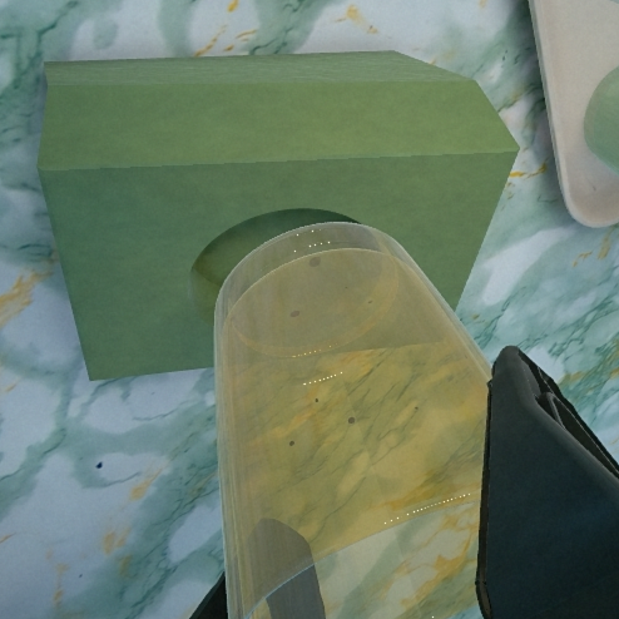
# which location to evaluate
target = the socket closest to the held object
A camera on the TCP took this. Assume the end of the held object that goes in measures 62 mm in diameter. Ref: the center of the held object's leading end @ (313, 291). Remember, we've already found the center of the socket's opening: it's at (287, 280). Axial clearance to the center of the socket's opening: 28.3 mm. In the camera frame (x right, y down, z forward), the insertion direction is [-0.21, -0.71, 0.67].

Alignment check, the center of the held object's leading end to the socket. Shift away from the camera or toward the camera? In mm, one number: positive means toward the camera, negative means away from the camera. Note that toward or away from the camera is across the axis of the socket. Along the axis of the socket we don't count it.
-27
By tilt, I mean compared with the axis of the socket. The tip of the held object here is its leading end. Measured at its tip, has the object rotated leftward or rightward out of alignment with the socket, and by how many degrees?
Leftward, 4°
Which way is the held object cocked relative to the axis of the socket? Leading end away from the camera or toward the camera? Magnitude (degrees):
0°
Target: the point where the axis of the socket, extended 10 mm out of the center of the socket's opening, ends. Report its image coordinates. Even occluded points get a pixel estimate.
(292, 303)
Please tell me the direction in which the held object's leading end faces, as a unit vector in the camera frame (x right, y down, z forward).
[-0.29, -0.68, 0.67]
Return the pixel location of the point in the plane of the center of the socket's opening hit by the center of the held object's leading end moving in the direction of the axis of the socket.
(295, 221)
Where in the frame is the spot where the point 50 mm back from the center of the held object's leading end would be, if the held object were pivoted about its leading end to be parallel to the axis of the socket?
(355, 458)
